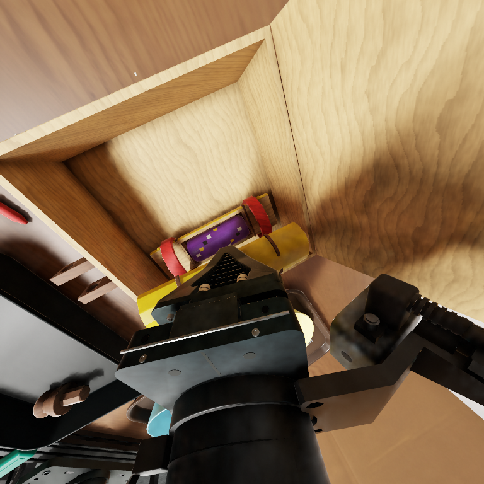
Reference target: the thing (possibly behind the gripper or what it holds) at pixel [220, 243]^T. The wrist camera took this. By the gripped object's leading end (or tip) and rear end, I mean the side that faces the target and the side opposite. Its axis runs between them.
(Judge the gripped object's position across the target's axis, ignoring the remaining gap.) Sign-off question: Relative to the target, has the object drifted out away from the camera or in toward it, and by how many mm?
Out away from the camera, 11.7 mm
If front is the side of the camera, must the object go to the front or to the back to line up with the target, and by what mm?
To the front, 11.7 mm.
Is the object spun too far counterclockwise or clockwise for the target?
Clockwise
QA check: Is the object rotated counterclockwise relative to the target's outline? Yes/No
No
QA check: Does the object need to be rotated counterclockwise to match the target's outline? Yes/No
Yes
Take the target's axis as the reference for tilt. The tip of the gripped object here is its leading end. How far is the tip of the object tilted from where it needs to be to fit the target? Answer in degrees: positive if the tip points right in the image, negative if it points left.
-6°
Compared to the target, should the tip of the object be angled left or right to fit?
Right.
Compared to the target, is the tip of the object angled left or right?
Left.
